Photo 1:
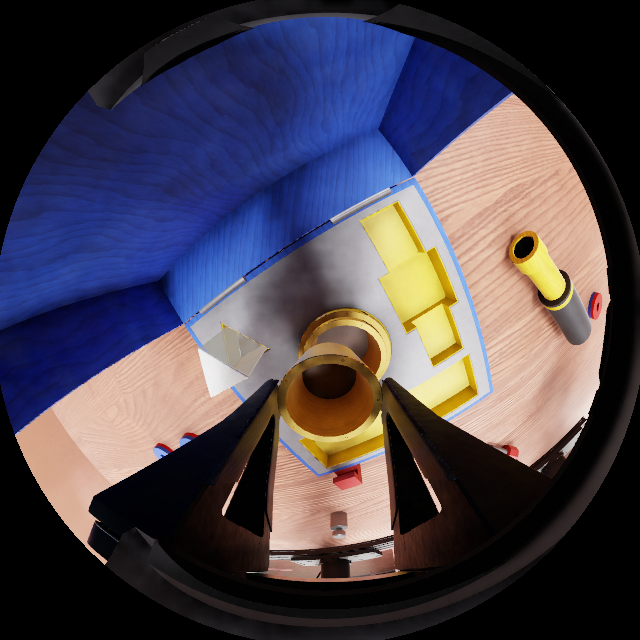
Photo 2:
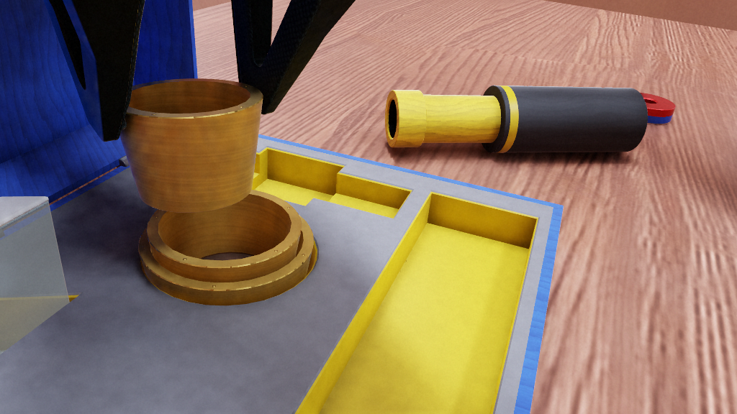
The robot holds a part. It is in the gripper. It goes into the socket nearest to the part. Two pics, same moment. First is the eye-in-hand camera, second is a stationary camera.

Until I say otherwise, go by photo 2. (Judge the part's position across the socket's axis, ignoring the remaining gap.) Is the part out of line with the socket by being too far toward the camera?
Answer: Yes

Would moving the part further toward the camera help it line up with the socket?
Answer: No

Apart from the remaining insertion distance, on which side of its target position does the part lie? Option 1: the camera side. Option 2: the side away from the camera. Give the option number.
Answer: 1

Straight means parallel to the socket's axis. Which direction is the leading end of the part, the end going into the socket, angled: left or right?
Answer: right

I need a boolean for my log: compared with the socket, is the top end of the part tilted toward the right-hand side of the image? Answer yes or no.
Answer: no

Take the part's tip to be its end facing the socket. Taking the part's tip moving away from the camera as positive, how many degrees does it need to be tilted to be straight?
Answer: 5°

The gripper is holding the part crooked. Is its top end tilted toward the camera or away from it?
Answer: away

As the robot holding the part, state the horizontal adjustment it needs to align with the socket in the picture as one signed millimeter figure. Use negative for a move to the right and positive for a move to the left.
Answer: -9 mm

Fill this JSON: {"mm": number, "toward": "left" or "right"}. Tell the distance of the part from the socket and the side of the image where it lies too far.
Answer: {"mm": 9, "toward": "left"}

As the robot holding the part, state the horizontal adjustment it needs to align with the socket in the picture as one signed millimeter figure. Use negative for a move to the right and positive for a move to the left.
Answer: -9 mm
